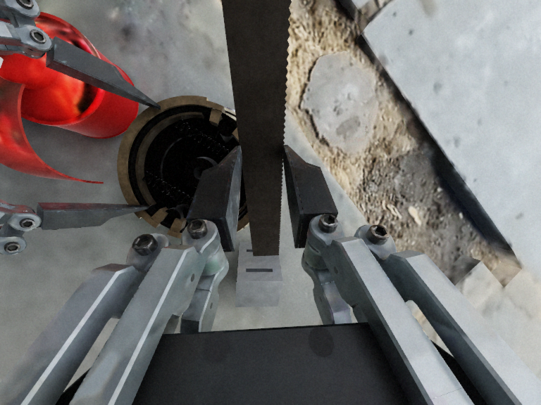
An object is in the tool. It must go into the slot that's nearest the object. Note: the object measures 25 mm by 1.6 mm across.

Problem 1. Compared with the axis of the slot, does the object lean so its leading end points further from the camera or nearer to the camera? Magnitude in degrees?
further, 13.1°

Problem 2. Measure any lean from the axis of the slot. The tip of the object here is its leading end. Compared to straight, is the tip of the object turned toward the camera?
No

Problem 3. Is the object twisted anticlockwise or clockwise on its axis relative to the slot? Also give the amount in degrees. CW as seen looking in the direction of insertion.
clockwise, 2.4°

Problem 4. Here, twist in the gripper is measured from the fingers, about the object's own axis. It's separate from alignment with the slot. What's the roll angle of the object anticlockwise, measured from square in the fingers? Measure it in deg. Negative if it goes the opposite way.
-0.3

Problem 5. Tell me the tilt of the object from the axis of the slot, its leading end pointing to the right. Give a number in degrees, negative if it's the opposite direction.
5.9

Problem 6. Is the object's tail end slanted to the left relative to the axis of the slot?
yes

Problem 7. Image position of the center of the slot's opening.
(259, 270)

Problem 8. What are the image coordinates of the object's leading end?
(266, 255)

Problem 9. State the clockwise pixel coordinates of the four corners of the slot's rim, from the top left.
(246, 268), (272, 268), (272, 271), (246, 271)

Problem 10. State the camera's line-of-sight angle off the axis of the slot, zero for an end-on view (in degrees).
39.6°

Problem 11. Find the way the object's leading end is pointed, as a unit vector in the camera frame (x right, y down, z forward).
[0.00, 0.73, 0.69]

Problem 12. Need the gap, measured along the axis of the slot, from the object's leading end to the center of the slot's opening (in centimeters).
2.39 cm

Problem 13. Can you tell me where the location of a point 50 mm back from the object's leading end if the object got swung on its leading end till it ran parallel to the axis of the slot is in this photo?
(272, 212)

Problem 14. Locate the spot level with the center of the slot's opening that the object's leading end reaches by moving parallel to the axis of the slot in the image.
(263, 271)
